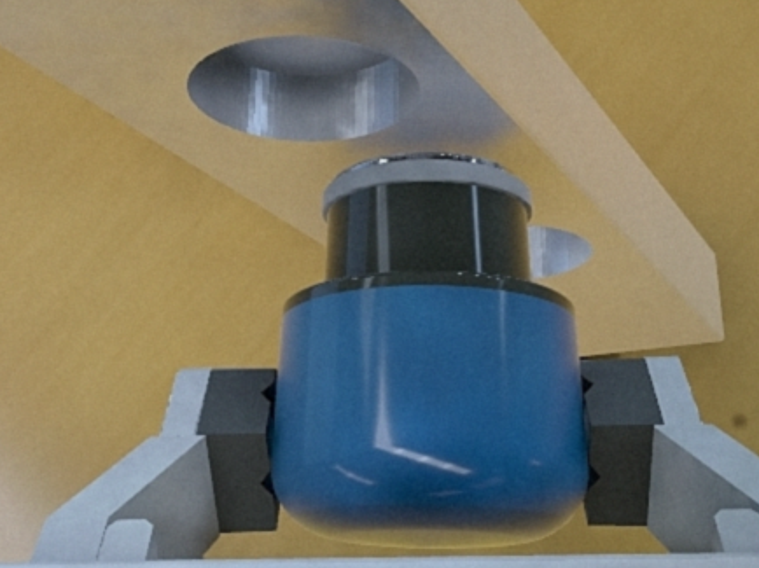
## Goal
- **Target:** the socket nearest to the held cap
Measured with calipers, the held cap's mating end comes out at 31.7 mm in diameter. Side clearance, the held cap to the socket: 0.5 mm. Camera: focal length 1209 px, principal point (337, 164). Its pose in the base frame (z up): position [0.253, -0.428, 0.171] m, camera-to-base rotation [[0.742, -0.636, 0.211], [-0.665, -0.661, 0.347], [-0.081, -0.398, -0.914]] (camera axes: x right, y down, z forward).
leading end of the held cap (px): (426, 187)
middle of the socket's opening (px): (303, 93)
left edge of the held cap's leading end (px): (329, 186)
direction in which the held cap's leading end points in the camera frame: [0.02, -0.93, 0.38]
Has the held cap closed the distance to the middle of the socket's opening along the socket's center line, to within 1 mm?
no
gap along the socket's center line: 6.2 mm
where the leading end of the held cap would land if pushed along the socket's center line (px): (426, 150)
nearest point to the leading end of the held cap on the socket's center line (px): (302, 133)
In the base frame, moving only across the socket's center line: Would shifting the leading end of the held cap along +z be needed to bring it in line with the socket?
yes
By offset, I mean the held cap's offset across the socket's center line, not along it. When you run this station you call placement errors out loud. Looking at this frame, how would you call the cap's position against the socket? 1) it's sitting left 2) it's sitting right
2
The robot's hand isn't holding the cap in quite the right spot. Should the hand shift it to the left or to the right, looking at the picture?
It should shift it to the left.
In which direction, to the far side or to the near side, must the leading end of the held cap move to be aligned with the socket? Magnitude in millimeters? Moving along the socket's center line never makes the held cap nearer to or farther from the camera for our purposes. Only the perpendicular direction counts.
near side, 19.4 mm
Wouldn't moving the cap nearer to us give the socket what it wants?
Yes
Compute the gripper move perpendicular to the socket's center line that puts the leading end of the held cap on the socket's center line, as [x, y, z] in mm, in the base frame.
[-12.3, 11.4, 20.5]
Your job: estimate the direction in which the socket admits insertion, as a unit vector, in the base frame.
[0.68, 0.73, 0.00]
